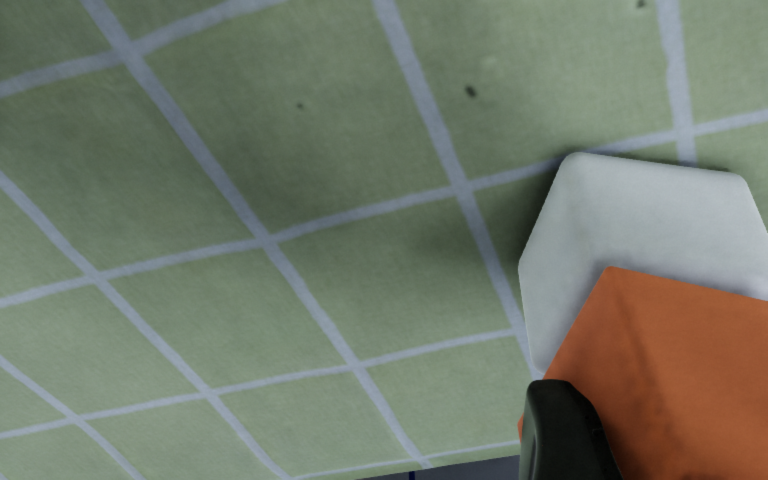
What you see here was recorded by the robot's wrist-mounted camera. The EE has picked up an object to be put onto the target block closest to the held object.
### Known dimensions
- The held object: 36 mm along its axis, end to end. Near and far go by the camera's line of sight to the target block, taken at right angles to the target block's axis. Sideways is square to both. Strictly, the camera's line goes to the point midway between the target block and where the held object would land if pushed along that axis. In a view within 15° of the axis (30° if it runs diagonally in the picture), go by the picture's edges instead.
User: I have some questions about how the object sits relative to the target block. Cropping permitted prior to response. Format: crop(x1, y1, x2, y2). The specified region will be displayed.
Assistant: crop(378, 90, 768, 480)
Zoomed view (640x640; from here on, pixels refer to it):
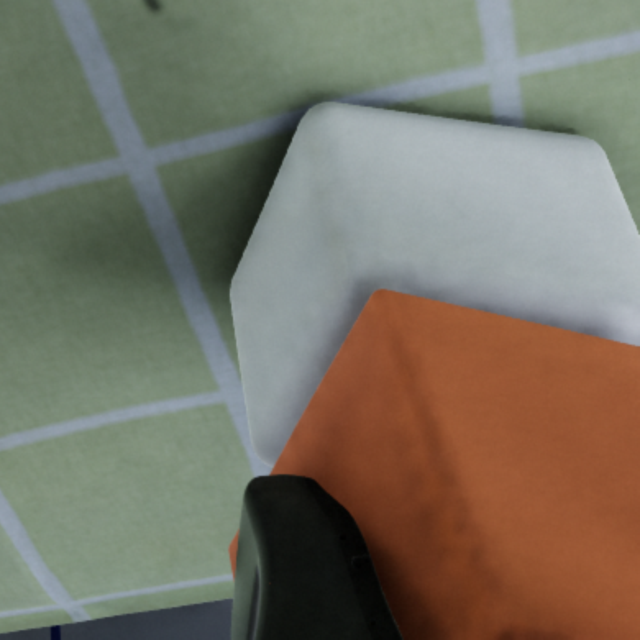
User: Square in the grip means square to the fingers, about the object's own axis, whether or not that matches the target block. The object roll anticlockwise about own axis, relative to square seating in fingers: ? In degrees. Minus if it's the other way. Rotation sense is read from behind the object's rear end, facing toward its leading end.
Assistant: -16
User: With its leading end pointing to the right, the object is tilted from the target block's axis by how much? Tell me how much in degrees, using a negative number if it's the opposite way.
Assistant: -5
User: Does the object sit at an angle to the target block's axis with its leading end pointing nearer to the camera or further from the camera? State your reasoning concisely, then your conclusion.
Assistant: Leading end at (463, 459)
10 mm back along its center line: (495, 541)
If it were straight, that would be at (488, 553)
The difference has a component of 8.7 px nearer to the camera
At about 5.55 px/mm, that's 8.7 / 5.55 = 1.6 mm
Its rear end leans asin(1.6 / 10) = 9° that way, so its leading end points further from the camera
Final answer: Further
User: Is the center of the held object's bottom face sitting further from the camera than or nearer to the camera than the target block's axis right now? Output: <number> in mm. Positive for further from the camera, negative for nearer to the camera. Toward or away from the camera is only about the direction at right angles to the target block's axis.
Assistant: -4.8
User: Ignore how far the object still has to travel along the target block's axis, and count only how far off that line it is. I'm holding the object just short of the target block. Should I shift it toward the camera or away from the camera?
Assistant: I should shift it away from the camera.
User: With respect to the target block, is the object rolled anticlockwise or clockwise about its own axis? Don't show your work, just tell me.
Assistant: Clockwise
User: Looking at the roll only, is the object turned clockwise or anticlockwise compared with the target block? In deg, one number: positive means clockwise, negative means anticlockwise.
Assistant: 6
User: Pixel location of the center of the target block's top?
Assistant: (453, 407)
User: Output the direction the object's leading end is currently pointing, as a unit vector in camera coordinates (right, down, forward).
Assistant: [-0.01, -0.61, 0.80]
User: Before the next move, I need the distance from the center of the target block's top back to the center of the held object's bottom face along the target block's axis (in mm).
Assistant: 9.1 mm
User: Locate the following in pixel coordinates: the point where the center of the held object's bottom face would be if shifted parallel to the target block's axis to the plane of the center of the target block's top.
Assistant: (443, 381)
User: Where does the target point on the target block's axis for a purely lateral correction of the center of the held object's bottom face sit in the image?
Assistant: (473, 484)
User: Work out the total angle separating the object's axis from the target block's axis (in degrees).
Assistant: 10°
